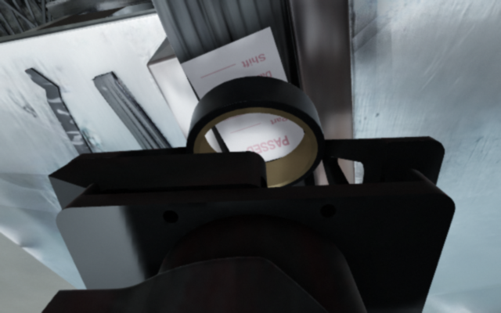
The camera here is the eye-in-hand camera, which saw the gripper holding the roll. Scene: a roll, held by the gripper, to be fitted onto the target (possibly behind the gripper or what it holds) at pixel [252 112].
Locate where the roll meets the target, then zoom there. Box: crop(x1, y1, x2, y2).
crop(90, 0, 380, 290)
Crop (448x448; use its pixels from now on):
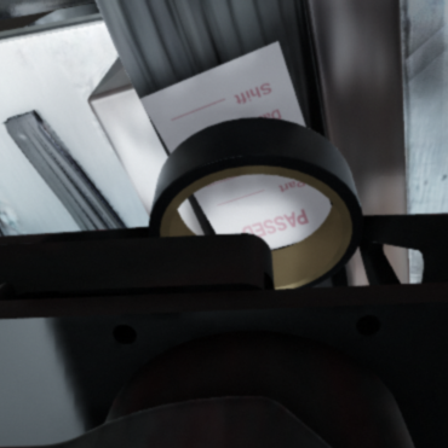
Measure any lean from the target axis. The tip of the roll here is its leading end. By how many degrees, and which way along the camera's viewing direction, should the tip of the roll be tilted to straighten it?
8.9° away from the camera
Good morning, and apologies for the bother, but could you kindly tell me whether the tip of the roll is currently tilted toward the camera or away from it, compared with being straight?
Toward
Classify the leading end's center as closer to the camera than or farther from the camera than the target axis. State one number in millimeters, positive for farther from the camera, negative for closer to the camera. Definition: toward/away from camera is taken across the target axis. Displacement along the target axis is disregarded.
10
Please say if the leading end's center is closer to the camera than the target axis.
no
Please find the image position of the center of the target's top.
[250, 173]
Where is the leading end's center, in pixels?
[254, 202]
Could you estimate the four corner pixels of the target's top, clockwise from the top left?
[137, 99], [278, 40], [340, 231], [231, 262]
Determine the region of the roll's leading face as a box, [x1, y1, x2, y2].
[156, 116, 353, 262]
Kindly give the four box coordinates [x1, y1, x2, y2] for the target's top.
[137, 40, 340, 262]
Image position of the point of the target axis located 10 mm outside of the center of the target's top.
[250, 185]
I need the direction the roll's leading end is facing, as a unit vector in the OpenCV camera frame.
[-0.01, -0.75, 0.66]
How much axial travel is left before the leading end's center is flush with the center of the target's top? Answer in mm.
7 mm
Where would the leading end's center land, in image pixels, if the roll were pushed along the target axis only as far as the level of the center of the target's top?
[254, 193]
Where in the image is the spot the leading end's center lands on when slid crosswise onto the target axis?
[250, 181]
